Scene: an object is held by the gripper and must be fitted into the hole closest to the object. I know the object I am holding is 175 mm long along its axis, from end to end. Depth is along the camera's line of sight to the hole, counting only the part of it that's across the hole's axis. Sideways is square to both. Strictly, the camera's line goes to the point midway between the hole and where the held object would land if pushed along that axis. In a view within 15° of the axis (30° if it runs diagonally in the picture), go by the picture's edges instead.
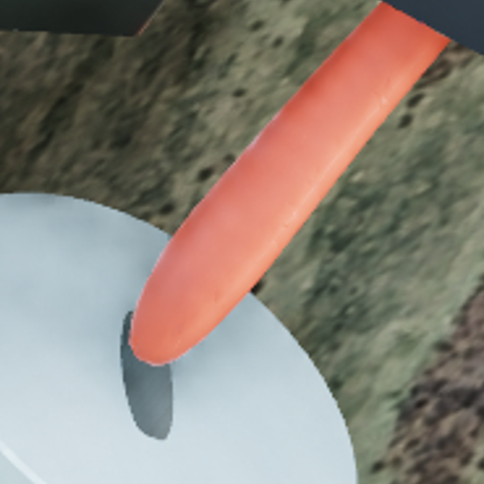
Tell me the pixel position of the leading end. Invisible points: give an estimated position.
(134, 346)
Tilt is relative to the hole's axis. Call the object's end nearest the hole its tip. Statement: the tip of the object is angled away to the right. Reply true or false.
false
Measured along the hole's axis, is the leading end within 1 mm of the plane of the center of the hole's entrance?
No
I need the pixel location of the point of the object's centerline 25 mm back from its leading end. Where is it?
(252, 211)
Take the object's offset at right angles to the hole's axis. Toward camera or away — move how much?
3 mm away from the camera.
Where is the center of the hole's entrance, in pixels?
(146, 374)
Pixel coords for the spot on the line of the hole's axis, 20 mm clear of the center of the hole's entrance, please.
(233, 265)
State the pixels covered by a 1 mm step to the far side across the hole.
4.5
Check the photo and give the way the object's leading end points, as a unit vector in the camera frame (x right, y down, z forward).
[-0.52, 0.62, 0.59]
